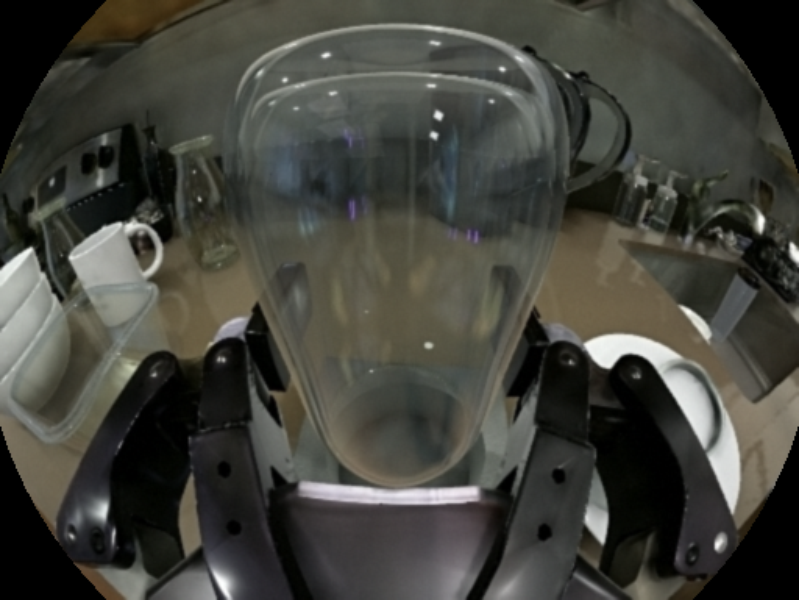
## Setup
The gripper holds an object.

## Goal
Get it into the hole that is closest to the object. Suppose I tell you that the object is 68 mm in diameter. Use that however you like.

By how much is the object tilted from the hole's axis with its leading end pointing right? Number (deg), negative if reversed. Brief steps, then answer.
Leading end at (398, 420)
50 mm back along its center line: (397, 345)
If it were straight, that would be at (399, 344)
The difference has a component of 2.0 px left
At about 3.23 px/mm, that's 2.0 / 3.23 = 0.6 mm
Its top leans asin(0.6 / 50) = 1° that way, so its leading end points right
Answer: 1

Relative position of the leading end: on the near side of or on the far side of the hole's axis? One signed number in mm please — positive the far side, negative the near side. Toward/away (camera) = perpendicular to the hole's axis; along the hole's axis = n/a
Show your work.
Leading end at (398, 420), hole at (406, 446)
Gap along the axis ≈ 9.1 mm
Pushed straight in, it lands at (398, 429)
Its miss has a component of 17.3 px to the far side
Scale that way ≈ 1.92 px/mm
Offset = 17.3 / 1.92 = 9.0 mm
Answer: 9.0
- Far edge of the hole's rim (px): (408, 382)
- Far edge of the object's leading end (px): (401, 365)
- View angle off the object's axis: 27°
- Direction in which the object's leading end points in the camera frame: [0.00, 0.78, 0.63]
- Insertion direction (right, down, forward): [-0.01, 0.78, 0.62]
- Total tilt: 1°
